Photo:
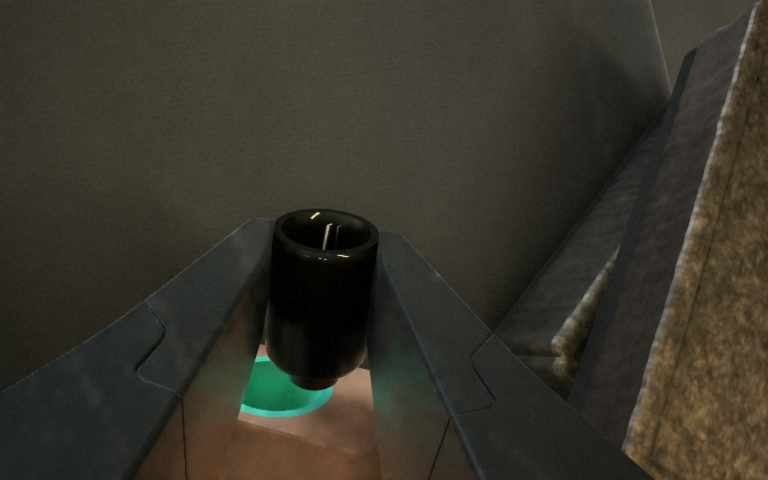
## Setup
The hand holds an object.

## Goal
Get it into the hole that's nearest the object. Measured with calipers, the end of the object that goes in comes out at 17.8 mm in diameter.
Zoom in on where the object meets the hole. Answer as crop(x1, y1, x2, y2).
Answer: crop(160, 60, 580, 480)
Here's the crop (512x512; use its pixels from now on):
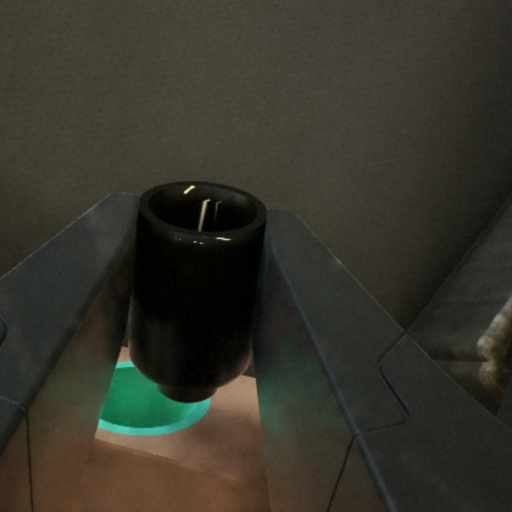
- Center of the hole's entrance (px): (140, 395)
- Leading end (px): (186, 385)
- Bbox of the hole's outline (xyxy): [80, 366, 197, 428]
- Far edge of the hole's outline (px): (144, 367)
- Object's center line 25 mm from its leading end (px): (200, 236)
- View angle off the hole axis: 59°
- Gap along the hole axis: 7 mm
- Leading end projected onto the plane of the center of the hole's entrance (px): (182, 424)

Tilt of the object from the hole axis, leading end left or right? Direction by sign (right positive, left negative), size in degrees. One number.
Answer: 1

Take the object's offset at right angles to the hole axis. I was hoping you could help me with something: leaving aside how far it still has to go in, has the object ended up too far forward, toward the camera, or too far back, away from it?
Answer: forward

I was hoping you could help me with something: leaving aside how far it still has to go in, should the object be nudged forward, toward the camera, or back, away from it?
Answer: back

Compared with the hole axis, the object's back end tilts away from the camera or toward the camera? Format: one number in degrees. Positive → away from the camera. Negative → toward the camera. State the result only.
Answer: -6

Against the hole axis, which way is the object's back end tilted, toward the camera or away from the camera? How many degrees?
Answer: Toward, 6°
